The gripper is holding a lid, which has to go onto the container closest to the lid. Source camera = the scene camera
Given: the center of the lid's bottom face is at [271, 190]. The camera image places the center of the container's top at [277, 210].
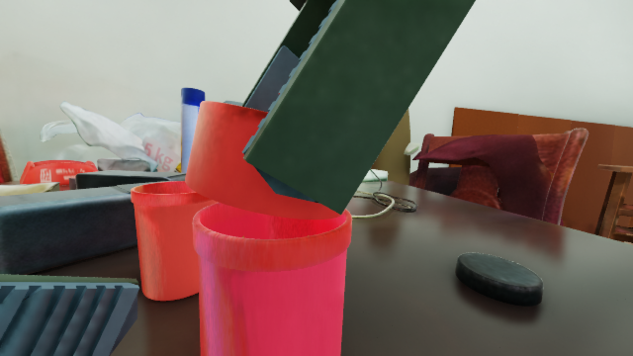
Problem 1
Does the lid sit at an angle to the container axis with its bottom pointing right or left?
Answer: Left
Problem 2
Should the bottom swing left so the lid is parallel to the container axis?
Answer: No
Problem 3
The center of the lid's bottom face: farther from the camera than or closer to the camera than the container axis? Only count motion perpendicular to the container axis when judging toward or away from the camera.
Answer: Farther
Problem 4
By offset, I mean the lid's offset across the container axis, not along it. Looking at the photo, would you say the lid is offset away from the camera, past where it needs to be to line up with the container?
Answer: Yes
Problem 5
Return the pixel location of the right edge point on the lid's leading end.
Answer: [341, 205]
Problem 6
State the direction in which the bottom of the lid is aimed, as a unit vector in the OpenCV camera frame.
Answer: [-0.24, 0.96, 0.12]
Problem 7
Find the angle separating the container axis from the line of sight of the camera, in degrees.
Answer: 73.9 degrees
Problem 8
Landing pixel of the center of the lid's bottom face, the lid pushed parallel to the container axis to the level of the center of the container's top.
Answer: [270, 206]
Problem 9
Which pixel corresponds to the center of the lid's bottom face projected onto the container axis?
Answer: [277, 194]
